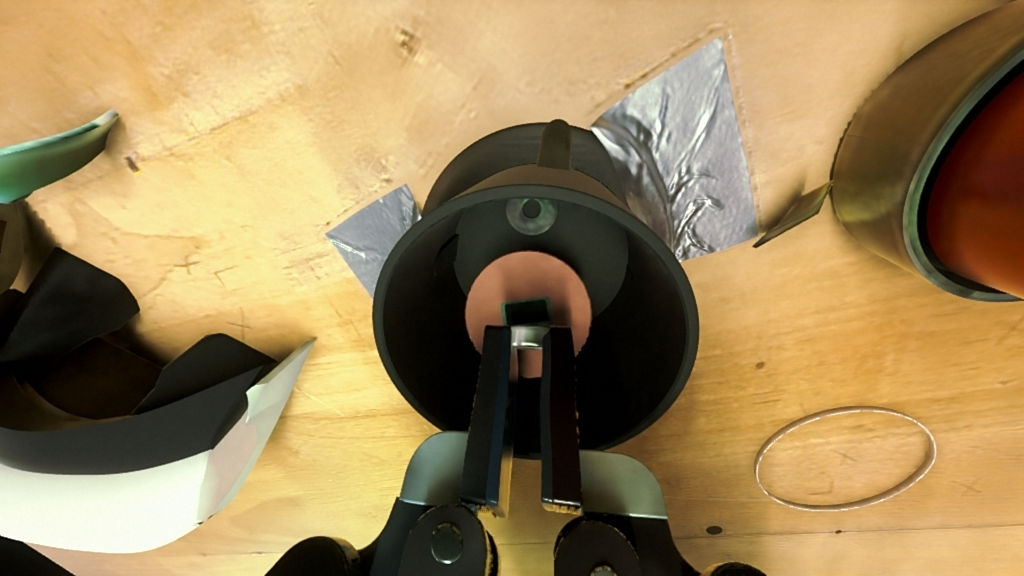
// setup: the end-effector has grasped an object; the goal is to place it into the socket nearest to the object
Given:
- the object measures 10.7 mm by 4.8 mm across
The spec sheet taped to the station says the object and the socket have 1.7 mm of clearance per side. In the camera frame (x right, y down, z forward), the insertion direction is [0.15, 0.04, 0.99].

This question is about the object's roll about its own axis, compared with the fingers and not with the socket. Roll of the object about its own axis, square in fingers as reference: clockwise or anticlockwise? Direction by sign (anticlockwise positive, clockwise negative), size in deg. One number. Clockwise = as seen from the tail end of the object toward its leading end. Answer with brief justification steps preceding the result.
Across its leading end, its midline runs from (518,341) to (548,343)
Square in the fingers, that would run from (518,342) to (548,342)
So it's rolled about 2° clockwise
Final answer: -2

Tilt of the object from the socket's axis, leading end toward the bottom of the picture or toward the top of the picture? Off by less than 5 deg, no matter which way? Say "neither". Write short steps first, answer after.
Leading end at (533,342)
20 mm back along its center line: (530,337)
If it were straight, that would be at (527,353)
The difference has a component of 15.3 px toward the top of the picture
At about 4.08 px/mm, that's 15.3 / 4.08 = 3.8 mm
Its tail end leans asin(3.8 / 20) = 11° that way, so its leading end points toward the bottom of the picture
Final answer: Down

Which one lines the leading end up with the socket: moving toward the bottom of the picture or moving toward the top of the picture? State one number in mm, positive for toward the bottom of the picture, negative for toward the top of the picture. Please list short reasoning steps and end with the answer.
Leading end at (533,342), socket at (526,313)
Gap along the axis ≈ 5.9 mm
Pushed straight in, it lands at (535,340)
Its miss has a component of 26.3 px toward the bottom of the picture
Scale that way ≈ 3.07 px/mm
Offset = 26.3 / 3.07 = 8.6 mm
Final answer: -8.6

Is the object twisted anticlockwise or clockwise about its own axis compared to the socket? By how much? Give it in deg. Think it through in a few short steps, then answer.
Across its leading end, its midline runs from (518,341) to (548,343)
Matched to the socket, that would run from (519,344) to (548,340)
So it's rolled about 10° clockwise
Final answer: 10 deg clockwise

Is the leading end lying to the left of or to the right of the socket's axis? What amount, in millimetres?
2.8 mm right

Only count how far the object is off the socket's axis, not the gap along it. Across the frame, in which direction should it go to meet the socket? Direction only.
left

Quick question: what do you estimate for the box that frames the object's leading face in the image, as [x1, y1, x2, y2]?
[518, 333, 548, 351]

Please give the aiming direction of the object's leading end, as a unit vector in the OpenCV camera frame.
[0.10, 0.22, 0.97]

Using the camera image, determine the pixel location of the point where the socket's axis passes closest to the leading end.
(524,314)
